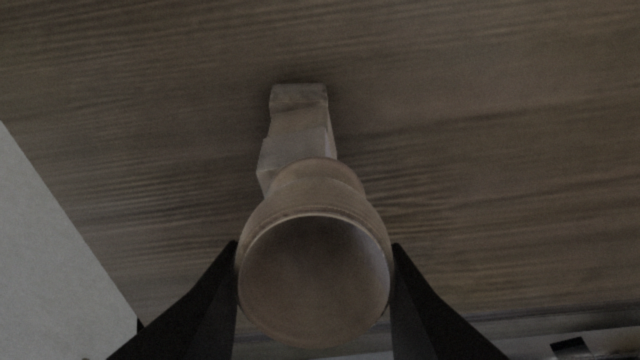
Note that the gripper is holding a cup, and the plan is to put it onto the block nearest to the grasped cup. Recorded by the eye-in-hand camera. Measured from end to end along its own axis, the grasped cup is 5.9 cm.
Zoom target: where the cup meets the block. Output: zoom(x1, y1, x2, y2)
zoom(160, 20, 500, 360)
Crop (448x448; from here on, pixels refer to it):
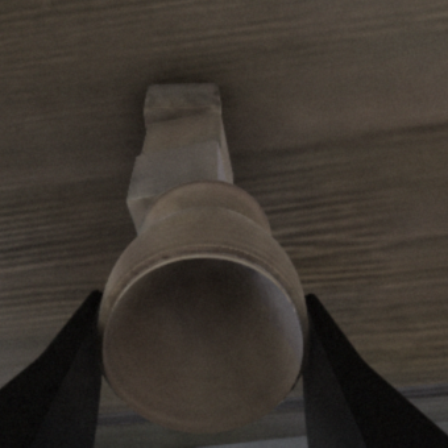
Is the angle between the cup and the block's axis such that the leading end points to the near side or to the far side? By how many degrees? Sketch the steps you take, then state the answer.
If it were straight, the cup would be seen about 37° from end-on
It's seen about 23° from end-on
Its rear end leans 37 - 23 = 14° to the near side, so its leading end points to the far side
Answer: Far side, 14°
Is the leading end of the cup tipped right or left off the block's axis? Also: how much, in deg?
0°
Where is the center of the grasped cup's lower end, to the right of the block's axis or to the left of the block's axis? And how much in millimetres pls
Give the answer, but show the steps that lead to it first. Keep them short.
Leading end at [204, 242], block at [181, 231]
Gap along the axis ≈ 6.4 mm
Pushed straight on, it lands at [204, 229]
Its miss has a component of 22.5 px right
Scale that way ≈ 3.17 px/mm
Offset = 22.5 / 3.17 = 7.1 mm
Answer: Right, 7.1 mm
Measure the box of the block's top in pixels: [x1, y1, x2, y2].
[123, 183, 236, 273]
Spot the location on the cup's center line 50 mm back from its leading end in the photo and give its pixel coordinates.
[202, 330]
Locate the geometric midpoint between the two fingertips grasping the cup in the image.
[208, 314]
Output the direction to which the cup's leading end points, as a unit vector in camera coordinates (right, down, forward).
[0.00, -0.35, 0.94]
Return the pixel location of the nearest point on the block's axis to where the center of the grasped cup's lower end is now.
[180, 243]
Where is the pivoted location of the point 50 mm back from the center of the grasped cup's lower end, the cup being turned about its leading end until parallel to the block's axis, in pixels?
[199, 371]
